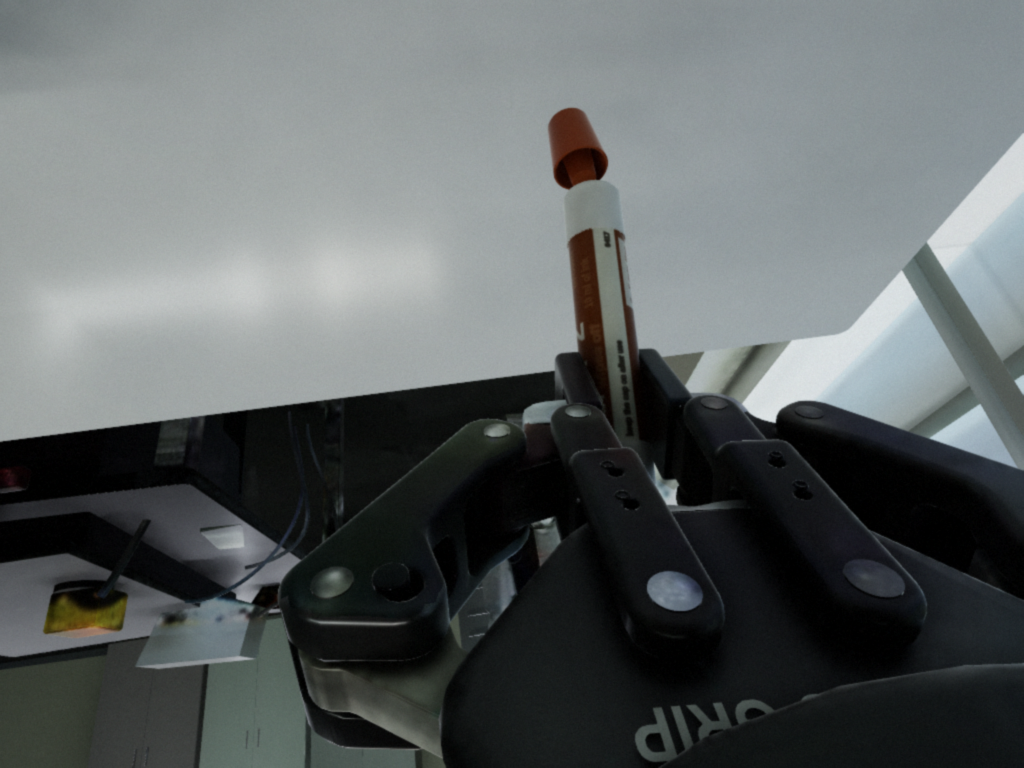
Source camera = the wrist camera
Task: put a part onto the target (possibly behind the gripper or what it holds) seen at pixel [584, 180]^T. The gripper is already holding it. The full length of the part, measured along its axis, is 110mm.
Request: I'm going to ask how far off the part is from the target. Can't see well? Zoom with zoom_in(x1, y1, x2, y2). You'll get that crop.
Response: zoom_in(500, 120, 680, 300)
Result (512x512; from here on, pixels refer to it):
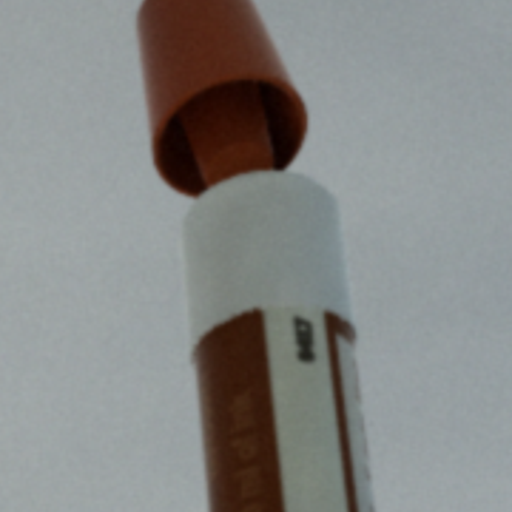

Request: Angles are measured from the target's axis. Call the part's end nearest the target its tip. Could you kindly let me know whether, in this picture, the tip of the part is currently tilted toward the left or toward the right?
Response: The tip is tilted toward the right.

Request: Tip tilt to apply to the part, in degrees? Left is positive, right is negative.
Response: +8°

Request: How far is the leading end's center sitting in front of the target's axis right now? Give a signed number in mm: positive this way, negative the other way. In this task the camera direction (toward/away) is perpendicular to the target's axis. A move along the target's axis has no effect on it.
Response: +8

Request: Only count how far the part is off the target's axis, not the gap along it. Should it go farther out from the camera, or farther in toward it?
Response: Farther out from the camera, 8 mm.

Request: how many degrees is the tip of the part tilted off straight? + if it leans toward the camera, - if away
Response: +8°

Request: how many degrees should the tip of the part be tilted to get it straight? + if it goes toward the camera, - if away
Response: -8°

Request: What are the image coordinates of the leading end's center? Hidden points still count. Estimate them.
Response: (259, 219)

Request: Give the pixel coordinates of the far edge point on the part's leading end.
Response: (273, 264)

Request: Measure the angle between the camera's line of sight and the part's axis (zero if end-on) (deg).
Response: 54

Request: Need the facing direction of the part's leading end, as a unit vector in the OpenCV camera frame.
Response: [-0.05, -0.94, 0.33]

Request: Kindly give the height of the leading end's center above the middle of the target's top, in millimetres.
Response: 16

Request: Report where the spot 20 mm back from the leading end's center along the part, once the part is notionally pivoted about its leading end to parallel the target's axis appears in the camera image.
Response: (299, 355)

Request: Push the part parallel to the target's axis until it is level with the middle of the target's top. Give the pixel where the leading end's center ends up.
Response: (229, 121)

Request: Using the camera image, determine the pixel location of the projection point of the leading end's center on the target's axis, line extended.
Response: (268, 269)
